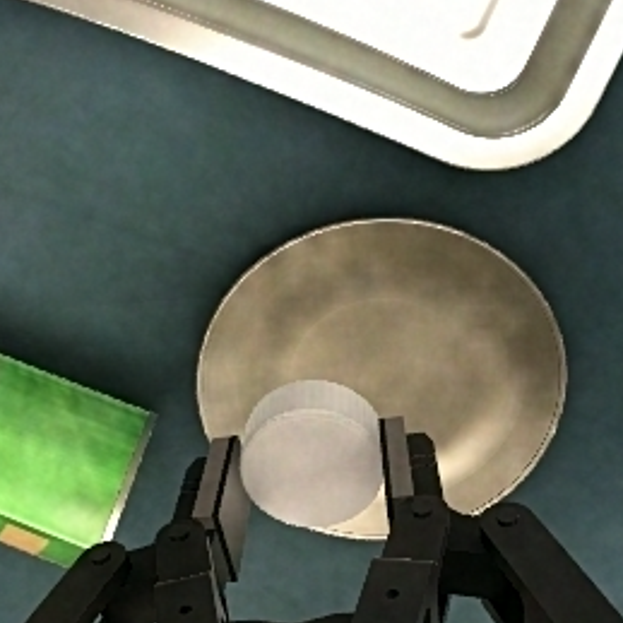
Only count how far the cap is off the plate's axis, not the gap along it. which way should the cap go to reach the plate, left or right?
right

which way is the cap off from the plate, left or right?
left

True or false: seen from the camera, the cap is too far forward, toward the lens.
True
